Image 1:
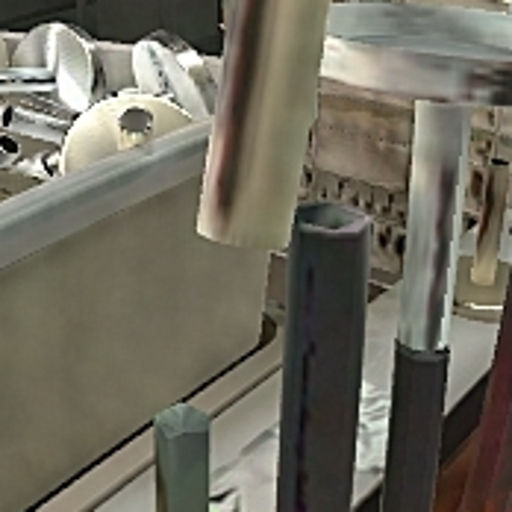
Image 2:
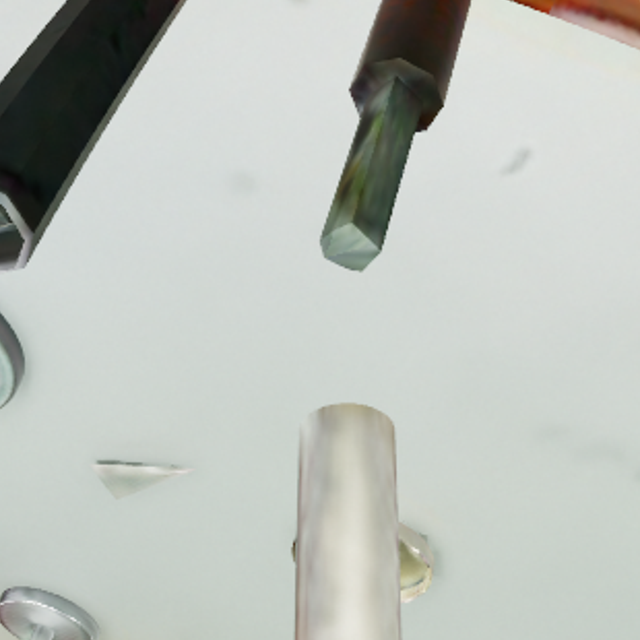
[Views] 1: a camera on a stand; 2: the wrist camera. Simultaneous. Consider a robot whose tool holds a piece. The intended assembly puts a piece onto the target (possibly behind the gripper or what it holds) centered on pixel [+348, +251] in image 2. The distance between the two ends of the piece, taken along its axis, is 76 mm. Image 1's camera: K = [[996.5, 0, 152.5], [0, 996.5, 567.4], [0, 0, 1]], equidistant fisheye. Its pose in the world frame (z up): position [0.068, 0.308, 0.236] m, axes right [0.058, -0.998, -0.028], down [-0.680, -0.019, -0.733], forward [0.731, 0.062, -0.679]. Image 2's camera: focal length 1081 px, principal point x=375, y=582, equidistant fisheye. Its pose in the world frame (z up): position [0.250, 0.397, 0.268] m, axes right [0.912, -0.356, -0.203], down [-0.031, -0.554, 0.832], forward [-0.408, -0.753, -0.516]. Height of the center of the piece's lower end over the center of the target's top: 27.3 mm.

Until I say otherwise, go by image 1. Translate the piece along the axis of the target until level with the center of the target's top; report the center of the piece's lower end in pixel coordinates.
x=238, y=406
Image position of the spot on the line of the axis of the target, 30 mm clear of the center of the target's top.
x=179, y=226
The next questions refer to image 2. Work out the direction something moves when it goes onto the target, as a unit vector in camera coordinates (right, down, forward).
[0.20, -0.83, 0.52]
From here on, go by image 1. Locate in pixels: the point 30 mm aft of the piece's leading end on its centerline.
x=279, y=14
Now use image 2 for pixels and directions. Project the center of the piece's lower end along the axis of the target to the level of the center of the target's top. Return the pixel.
x=388, y=290
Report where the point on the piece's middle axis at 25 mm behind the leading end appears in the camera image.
x=347, y=606
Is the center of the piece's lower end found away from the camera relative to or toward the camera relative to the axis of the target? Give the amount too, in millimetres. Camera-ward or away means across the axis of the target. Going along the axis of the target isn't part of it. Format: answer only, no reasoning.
Away, 5.0 mm
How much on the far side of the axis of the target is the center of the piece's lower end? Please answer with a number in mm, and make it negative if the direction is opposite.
+5.0
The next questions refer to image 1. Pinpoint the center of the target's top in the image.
x=182, y=417
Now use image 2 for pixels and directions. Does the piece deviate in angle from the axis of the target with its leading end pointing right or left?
Left
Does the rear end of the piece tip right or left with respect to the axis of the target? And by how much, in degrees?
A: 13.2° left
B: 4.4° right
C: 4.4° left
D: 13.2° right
D
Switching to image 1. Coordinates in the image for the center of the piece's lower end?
x=242, y=236
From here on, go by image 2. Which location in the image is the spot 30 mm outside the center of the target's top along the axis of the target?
x=294, y=407
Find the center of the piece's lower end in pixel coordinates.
x=347, y=432
